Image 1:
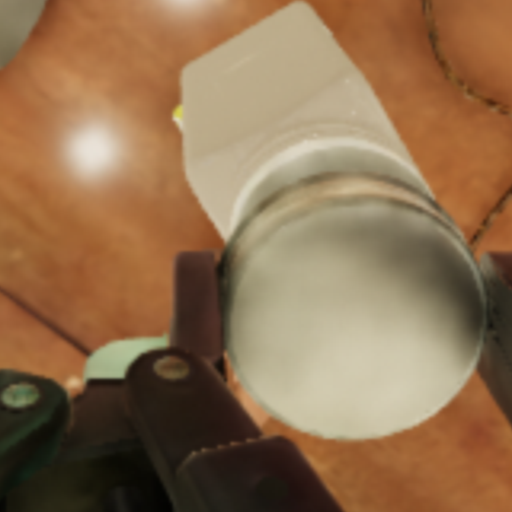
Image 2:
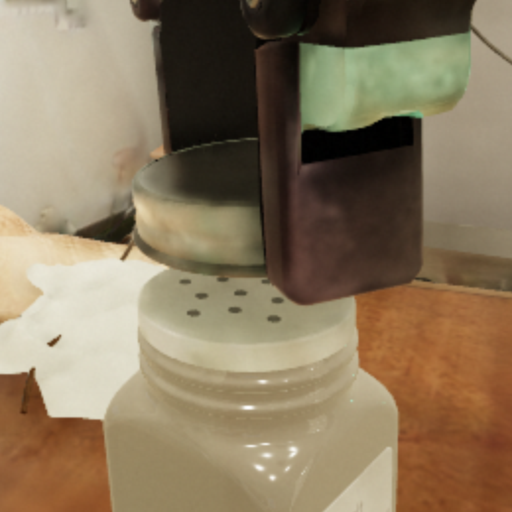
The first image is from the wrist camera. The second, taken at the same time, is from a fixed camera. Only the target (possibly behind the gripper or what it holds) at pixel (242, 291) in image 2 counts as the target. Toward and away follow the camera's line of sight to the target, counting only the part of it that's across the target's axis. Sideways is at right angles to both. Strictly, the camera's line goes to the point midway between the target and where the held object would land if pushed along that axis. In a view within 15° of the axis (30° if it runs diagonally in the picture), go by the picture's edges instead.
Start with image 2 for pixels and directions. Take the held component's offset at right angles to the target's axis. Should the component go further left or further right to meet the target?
left
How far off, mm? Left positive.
-3.0 mm
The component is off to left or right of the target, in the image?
Right
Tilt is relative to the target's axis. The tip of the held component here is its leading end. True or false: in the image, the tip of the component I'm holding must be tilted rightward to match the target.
False
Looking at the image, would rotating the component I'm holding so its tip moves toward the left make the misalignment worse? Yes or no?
No
